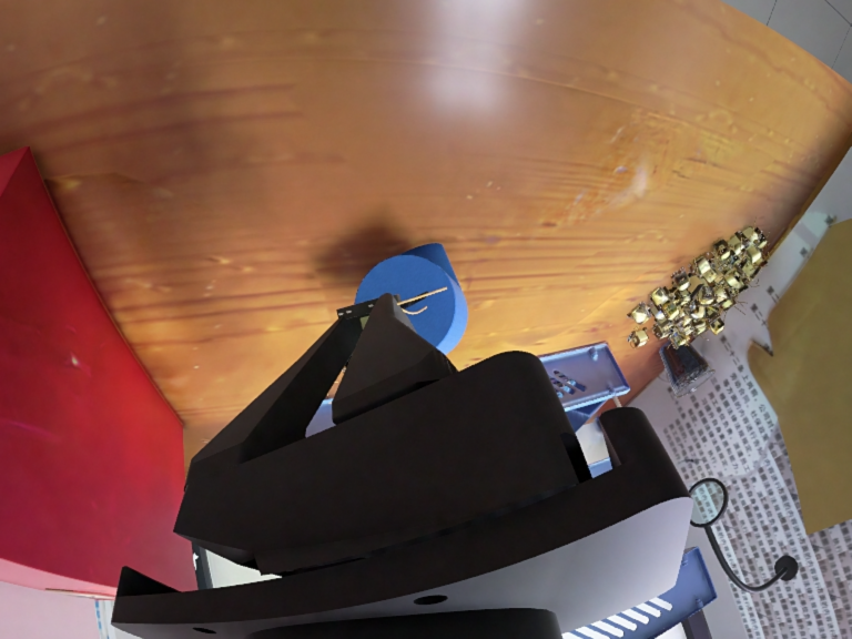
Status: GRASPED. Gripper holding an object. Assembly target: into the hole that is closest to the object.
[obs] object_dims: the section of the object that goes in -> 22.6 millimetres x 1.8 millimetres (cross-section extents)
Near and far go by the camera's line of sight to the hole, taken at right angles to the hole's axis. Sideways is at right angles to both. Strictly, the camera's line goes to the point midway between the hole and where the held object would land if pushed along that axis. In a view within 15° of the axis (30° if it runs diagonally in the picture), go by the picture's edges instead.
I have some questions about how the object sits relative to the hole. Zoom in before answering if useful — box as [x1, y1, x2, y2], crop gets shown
[340, 240, 470, 370]
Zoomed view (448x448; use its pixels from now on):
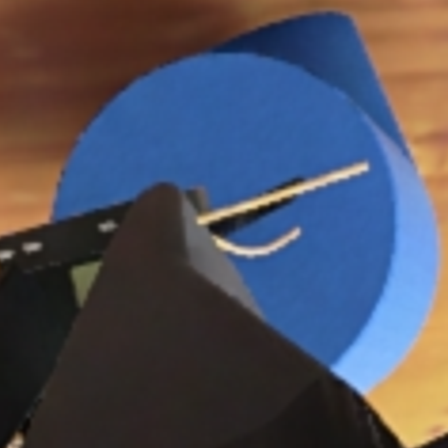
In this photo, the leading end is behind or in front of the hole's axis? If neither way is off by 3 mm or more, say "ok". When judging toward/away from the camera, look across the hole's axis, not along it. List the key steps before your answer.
Leading end at (212, 253), hole at (216, 229)
Gap along the axis ≈ 22.6 mm
Pushed straight in, it lands at (265, 273)
Its miss has a component of 61.8 px toward the viewer
Scale that way ≈ 6.86 px/mm
Offset = 61.8 / 6.86 = 9.0 mm
Answer: in front
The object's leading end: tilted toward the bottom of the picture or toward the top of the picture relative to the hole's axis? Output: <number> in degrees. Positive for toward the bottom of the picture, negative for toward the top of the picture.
-9
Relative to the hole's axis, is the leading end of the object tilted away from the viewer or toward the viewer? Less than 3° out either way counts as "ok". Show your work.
Leading end at (212, 253)
10 mm back along its center line: (193, 259)
If it were straight, that would be at (185, 242)
The difference has a component of 13.1 px toward the viewer
At about 8.07 px/mm, that's 13.1 / 8.07 = 1.6 mm
Its tail end leans asin(1.6 / 10) = 9° that way, so its leading end points away from the viewer
Answer: away
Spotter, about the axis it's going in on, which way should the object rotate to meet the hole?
Counterclockwise
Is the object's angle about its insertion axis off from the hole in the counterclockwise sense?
No.
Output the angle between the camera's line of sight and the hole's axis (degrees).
20°
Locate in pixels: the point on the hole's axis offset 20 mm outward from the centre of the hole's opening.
(166, 207)
